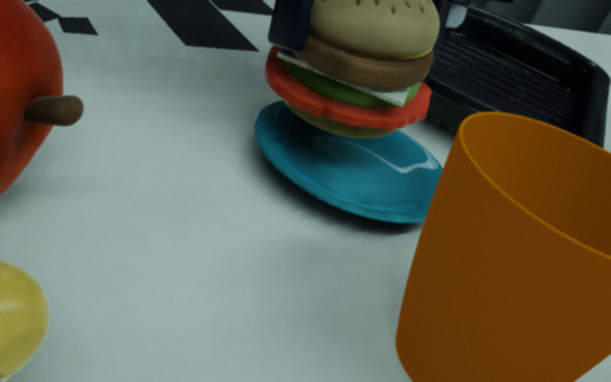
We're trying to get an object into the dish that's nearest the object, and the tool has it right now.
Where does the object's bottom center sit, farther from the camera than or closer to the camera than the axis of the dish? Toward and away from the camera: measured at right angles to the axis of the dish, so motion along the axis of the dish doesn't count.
Farther

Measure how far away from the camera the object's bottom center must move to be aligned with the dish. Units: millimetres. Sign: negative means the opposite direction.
-17.3

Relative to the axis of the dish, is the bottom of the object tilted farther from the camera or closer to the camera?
Farther

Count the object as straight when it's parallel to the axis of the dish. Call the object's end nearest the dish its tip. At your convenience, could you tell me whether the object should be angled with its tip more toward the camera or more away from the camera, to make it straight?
Toward

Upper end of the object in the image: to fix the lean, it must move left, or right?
right

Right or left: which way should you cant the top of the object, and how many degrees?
Right, 5 degrees

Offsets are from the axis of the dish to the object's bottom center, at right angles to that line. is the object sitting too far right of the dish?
no

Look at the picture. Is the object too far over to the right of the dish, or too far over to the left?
left

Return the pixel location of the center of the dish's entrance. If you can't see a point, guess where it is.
[356, 153]

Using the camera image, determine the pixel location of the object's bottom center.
[340, 107]

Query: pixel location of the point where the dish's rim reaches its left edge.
[267, 115]

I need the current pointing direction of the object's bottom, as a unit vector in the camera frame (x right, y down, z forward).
[-0.23, 0.80, 0.56]

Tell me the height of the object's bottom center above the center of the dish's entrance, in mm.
11.0

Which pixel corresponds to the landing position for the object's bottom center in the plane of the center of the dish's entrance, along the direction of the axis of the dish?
[332, 126]

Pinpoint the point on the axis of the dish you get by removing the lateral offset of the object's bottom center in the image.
[365, 133]
